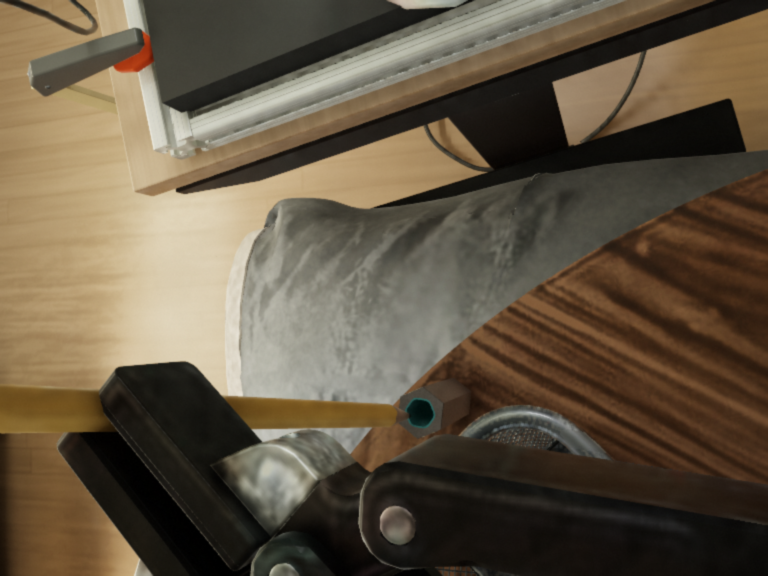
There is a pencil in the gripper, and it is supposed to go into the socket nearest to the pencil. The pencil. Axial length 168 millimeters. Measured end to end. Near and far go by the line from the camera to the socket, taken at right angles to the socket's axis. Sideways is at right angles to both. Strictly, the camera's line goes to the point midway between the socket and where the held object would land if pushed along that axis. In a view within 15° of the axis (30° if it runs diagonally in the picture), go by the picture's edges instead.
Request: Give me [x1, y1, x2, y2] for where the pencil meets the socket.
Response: [370, 370, 470, 470]
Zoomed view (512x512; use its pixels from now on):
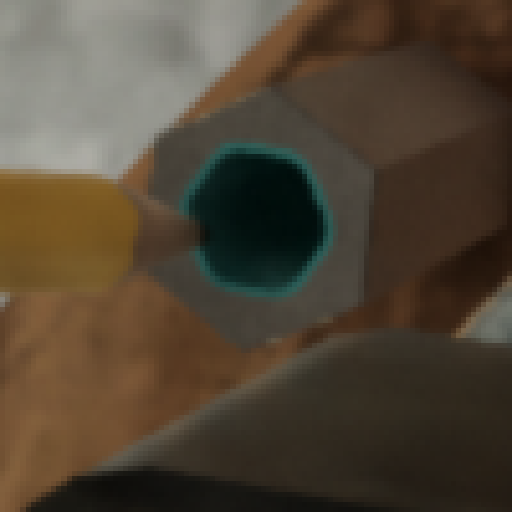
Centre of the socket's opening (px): [256, 220]
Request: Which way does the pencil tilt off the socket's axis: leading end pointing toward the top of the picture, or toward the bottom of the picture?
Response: Down
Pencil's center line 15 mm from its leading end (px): [104, 233]
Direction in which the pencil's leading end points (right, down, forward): [0.45, 0.17, 0.88]
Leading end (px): [205, 235]
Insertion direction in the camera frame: [0.33, 0.06, 0.94]
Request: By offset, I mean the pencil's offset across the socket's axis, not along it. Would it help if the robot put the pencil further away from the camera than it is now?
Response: No
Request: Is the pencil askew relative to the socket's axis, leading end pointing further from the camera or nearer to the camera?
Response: Nearer
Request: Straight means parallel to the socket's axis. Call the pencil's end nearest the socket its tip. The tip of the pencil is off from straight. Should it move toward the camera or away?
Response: away
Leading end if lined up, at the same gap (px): [242, 226]
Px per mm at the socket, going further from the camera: 14.5
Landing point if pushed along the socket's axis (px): [220, 228]
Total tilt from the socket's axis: 10.4°
